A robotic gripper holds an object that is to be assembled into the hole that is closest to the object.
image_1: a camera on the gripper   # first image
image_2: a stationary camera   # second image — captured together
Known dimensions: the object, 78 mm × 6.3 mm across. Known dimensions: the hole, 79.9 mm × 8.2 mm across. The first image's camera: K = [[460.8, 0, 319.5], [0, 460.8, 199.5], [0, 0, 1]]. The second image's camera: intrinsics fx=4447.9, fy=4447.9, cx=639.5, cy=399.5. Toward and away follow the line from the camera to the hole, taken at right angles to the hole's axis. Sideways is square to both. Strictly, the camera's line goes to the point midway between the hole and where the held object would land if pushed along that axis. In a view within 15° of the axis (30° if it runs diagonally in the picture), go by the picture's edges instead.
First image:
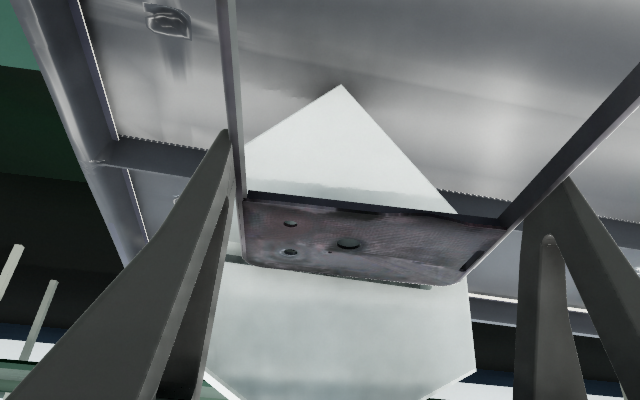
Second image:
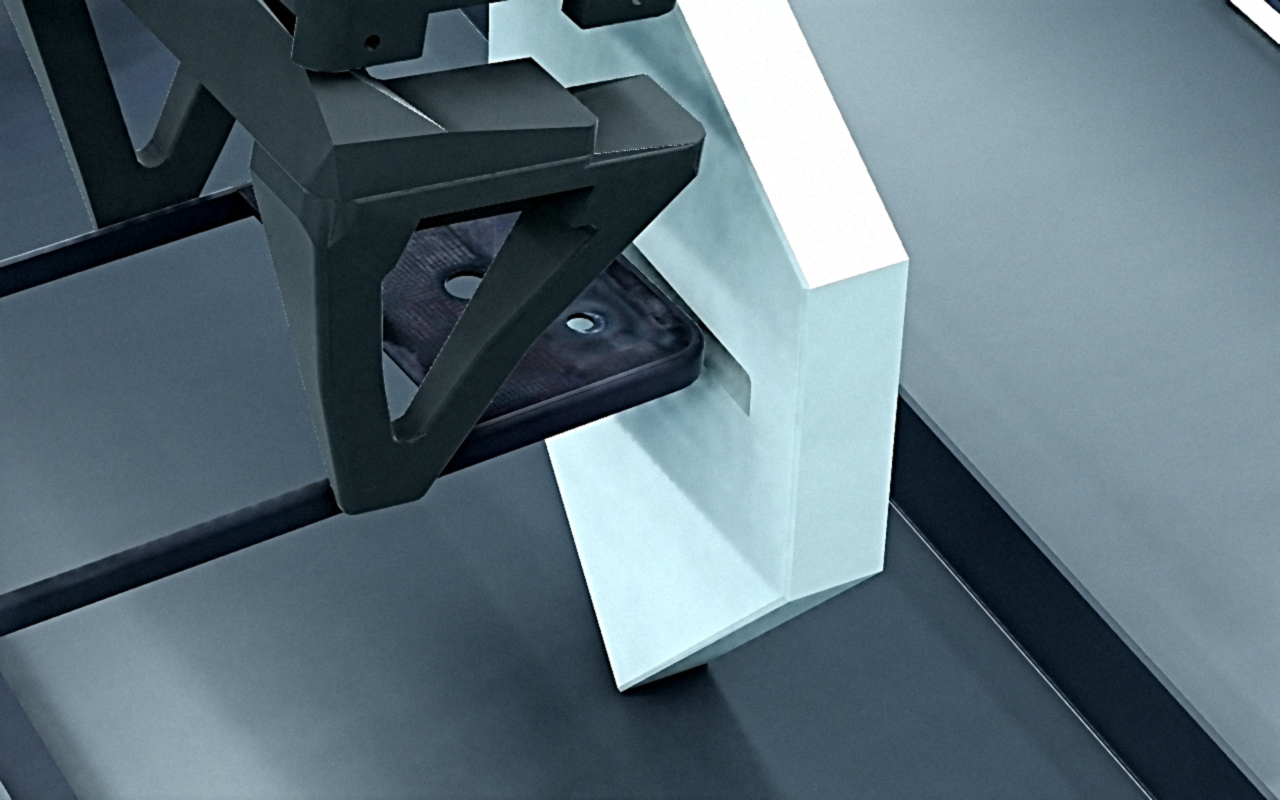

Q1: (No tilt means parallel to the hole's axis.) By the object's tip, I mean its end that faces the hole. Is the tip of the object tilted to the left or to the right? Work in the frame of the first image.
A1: The tip is tilted to the right.

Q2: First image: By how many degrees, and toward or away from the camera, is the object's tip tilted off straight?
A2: 3 degrees, away from the camera.

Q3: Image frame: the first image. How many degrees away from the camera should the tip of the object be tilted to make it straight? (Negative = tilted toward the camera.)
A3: -3°

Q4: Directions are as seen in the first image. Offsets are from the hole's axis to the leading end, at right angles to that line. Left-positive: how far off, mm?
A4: -7.2 mm
